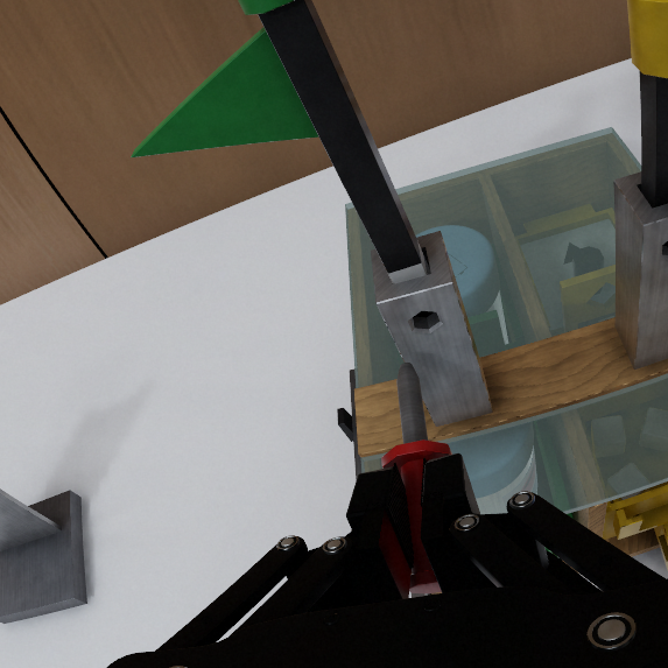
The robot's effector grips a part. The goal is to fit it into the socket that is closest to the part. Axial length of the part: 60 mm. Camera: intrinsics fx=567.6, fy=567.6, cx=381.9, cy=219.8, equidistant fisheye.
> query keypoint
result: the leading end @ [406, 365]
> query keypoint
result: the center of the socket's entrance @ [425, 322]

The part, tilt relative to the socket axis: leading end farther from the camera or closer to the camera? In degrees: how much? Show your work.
If it were straight, the part would be seen about 54° from end-on
It's seen about 55° from end-on
Its tail end leans 55 - 54 = 1° farther from the camera, so its leading end points closer to the camera
Final answer: 1° closer
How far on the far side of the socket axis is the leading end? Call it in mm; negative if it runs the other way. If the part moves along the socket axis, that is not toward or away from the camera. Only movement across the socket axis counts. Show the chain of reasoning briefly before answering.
Leading end at [406, 365], socket at [425, 322]
Gap along the axis ≈ 6.5 mm
Pushed straight in, it lands at [403, 346]
Its miss has a component of 20.3 px farther from the camera
Scale that way ≈ 2.32 px/mm
Offset = 20.3 / 2.32 = 8.8 mm
Final answer: 8.8
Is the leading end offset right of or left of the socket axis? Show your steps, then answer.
Leading end at [406, 365], socket at [425, 322]
Gap along the axis ≈ 6.5 mm
Pushed straight in, it lands at [403, 346]
Its miss has a component of 25.7 px left
Scale that way ≈ 3.75 px/mm
Offset = 25.7 / 3.75 = 6.9 mm
Final answer: left
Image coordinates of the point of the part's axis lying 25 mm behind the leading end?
[416, 448]
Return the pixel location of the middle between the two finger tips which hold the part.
[420, 475]
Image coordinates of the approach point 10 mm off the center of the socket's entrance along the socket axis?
[431, 352]
